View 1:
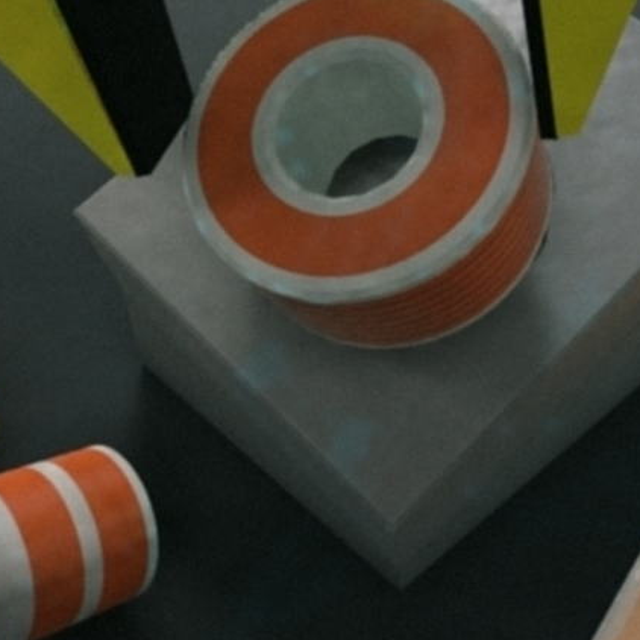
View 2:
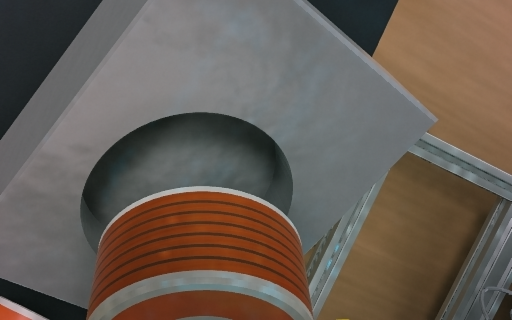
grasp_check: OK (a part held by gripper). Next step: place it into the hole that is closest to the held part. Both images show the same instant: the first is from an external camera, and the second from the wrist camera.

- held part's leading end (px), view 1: (391, 197)
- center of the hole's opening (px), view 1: (393, 187)
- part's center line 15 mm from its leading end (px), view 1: (363, 152)
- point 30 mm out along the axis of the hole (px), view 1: (383, 63)
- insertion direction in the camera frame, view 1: [0.15, 0.48, 0.86]
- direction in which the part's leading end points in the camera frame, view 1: [0.35, 0.36, 0.87]
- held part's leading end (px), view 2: (201, 256)
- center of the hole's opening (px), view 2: (191, 206)
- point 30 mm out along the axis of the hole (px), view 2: (219, 304)
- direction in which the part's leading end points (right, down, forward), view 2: [-0.07, -0.66, 0.75]
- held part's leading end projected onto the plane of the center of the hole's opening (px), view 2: (194, 230)
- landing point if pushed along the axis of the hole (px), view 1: (393, 228)
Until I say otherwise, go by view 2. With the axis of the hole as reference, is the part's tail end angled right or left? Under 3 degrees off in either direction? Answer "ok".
left
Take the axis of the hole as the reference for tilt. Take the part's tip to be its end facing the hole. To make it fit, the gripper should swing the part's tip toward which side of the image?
Left
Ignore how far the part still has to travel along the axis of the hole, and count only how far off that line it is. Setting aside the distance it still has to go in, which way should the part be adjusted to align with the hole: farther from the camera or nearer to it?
Nearer
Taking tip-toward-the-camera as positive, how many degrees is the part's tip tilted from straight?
6 degrees
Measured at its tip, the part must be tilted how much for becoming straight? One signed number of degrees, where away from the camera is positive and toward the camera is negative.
+6°
